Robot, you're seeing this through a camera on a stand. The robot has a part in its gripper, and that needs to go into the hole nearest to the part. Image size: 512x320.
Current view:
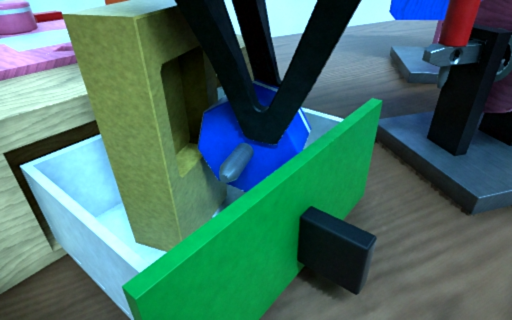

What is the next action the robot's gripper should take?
Tilt the part's back end 13.1 degrees up in the image and 8.0 degrees towards the camera, pivoting on its leading end. Roll it 2.6 degrees counterclockwise, as seen from its back end. Shift the part 2.1 mm up in the image and 13.8 mm towards the camera. Then push it straight in.

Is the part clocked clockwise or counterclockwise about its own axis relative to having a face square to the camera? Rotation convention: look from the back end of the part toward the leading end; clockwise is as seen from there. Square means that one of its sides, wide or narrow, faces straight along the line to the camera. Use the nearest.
Counterclockwise
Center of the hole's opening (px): (191, 112)
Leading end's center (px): (211, 120)
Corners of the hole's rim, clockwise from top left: (158, 65), (201, 44), (213, 145), (180, 180)
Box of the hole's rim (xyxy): [158, 44, 213, 180]
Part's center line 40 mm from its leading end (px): (291, 152)
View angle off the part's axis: 72.3 degrees
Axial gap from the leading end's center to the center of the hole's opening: 3.2 mm
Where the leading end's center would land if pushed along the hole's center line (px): (205, 119)
